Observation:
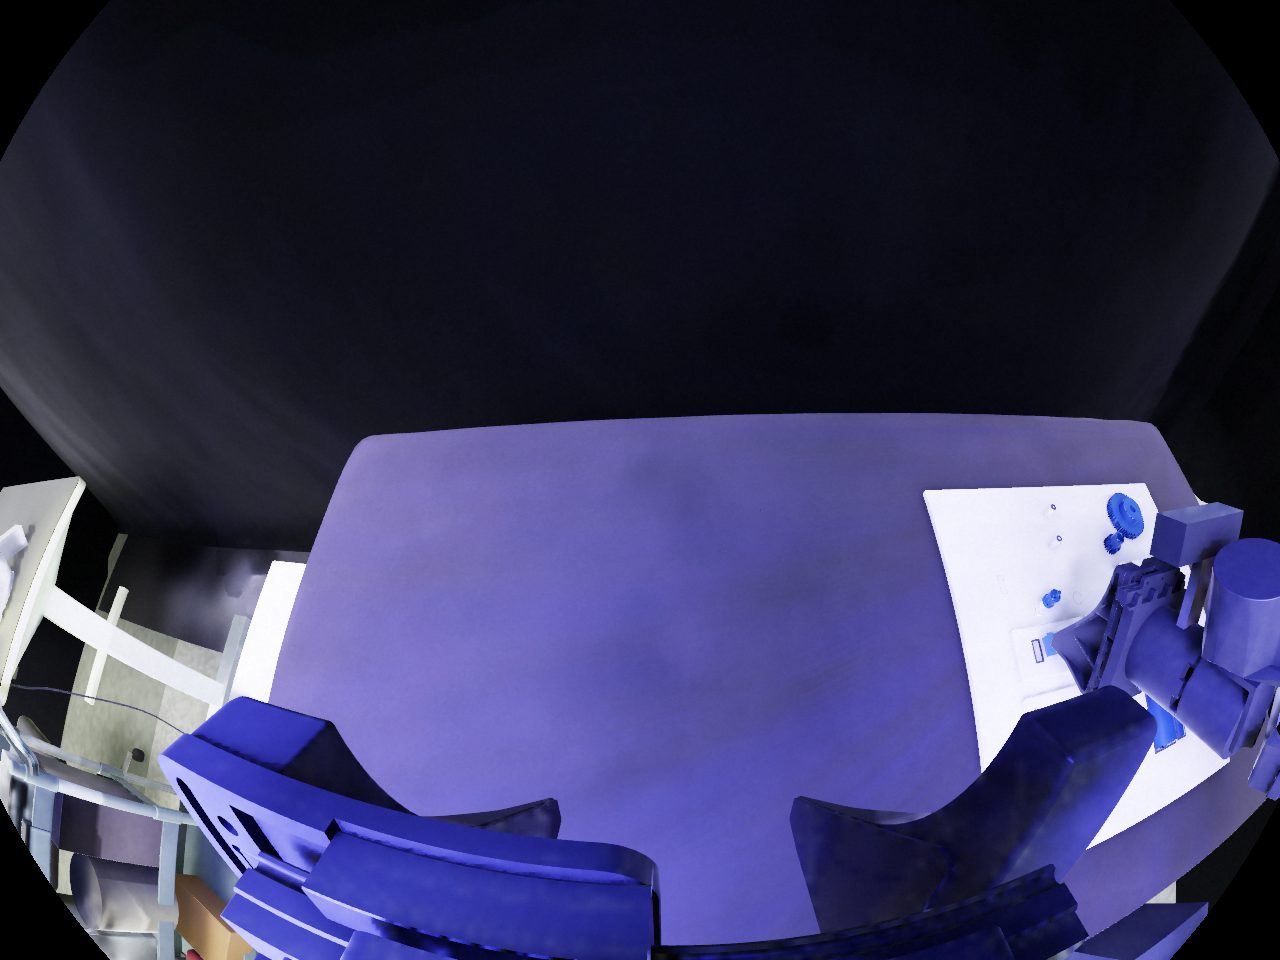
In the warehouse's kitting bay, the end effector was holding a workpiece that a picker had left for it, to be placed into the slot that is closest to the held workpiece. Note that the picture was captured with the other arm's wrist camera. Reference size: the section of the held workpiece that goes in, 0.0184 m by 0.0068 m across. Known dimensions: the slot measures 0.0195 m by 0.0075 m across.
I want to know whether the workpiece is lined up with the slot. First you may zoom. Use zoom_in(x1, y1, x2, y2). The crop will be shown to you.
zoom_in(1000, 590, 1100, 690)
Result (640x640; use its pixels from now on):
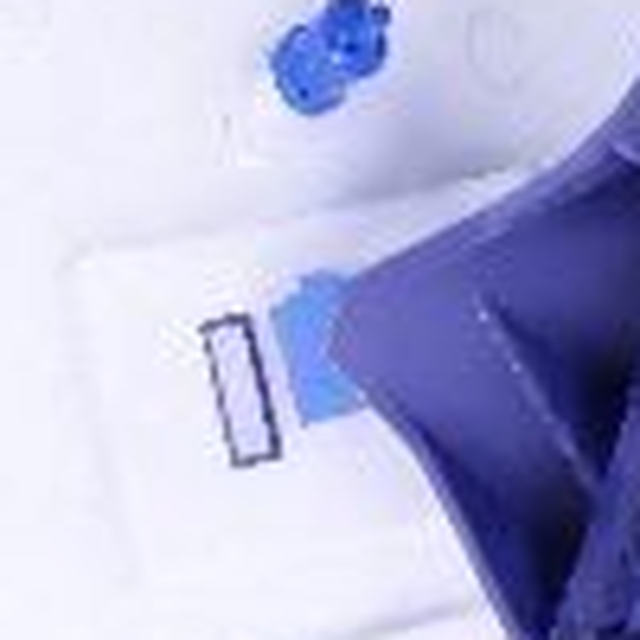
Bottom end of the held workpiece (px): (300, 365)
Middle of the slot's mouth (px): (241, 390)
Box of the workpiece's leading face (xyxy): [267, 300, 332, 431]
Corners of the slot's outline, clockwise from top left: (208, 330), (245, 323), (274, 449), (237, 457)
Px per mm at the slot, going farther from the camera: 5.1
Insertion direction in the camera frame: [0.09, 0.59, 0.80]
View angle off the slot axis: 41.3°
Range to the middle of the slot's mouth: 50.4 cm
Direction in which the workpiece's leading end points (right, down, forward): [0.08, 0.59, 0.80]
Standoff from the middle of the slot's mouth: 13 mm
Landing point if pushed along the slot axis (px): (249, 396)
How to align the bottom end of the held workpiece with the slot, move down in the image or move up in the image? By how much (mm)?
Up, 1 mm
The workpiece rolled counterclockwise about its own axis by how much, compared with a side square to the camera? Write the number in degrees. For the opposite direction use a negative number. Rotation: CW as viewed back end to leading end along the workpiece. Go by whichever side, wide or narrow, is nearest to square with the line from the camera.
-10.9
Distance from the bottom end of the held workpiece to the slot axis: 2 mm
